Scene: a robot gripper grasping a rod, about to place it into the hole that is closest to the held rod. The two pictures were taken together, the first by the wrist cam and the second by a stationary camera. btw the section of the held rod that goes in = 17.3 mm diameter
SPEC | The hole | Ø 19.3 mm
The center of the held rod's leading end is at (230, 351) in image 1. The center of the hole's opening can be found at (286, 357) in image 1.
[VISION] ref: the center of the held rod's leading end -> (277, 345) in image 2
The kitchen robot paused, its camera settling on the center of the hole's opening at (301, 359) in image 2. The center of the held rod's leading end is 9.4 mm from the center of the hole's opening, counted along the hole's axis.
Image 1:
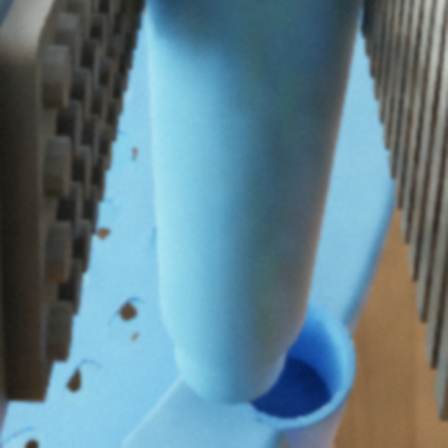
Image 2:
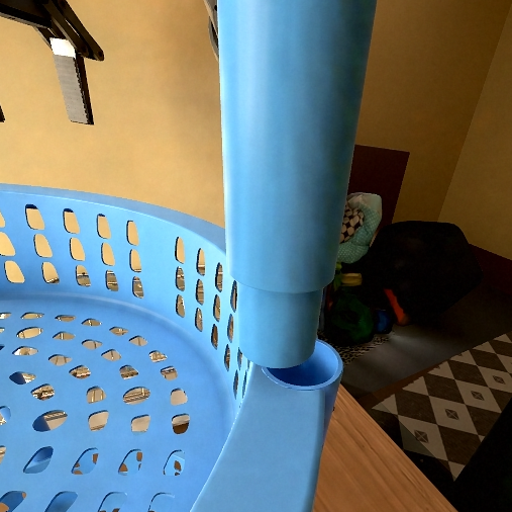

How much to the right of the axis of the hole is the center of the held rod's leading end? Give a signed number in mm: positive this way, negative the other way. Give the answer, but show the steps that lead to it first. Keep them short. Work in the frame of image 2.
Lower end at (277, 345), hole at (301, 359)
Gap along the axis ≈ 9.4 mm
Pushed straight in, it lands at (274, 376)
Its miss has a component of 24.7 px to the left
Scale that way ≈ 3.9 px/mm
Offset = 24.7 / 3.9 = 6.3 mm
So: -6.3
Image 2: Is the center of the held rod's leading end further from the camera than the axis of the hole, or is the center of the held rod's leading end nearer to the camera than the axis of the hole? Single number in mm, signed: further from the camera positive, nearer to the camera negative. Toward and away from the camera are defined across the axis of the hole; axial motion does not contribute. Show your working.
Image 2: lower end at (277, 345), hole at (301, 359)
Image 1: lower end at (230, 351), hole at (286, 357)
Let g be the gap along the axis, d the offset away from image 2's camera, and s the offset to the right in image 2
s ≈ -6.3 mm
In image 2 it looks 2.3 mm out along the axis: 0.77 g + 0.64 d + 0.03 s = 2.3
In image 1 it looks -0.6 mm out along the axis: 0.33 g + 0.85 d - 0.41 s = -0.6
Solving: g = 9.4 mm, d = -7.4 mm
So: -7.4
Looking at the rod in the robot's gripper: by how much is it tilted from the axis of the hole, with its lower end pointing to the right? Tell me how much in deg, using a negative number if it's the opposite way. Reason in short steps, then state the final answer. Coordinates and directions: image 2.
Lower end at (277, 345)
50 mm back along its center line: (294, 68)
If it were straight, that would be at (299, 66)
The difference has a component of 6.3 px to the left
At about 6.96 px/mm, that's 6.3 / 6.96 = 0.9 mm
Its rear end leans asin(0.9 / 50) = 1° that way, so its lower end points to the right
So: 1
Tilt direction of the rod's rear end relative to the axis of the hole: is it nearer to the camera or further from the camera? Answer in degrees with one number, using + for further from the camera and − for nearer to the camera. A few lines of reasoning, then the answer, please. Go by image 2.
Lower end at (277, 345)
50 mm back along its center line: (294, 68)
If it were straight, that would be at (299, 66)
The difference has a component of 2.7 px further from the camera
At about 1.09 px/mm, that's 2.7 / 1.09 = 2.5 mm
Its rear end leans asin(2.5 / 50) = 3° that way, so its lower end points nearer to the camera
So: 3
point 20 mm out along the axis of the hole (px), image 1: (293, 312)
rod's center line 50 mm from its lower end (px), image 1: (240, 191)
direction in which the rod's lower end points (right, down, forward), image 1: [-0.03, 0.65, 0.76]
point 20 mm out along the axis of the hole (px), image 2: (310, 293)
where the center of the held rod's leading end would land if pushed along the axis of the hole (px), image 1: (229, 371)
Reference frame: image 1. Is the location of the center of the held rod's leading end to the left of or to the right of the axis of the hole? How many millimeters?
left, 9.1 mm
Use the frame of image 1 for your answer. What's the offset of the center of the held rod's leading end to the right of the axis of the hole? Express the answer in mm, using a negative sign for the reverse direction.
-9.1
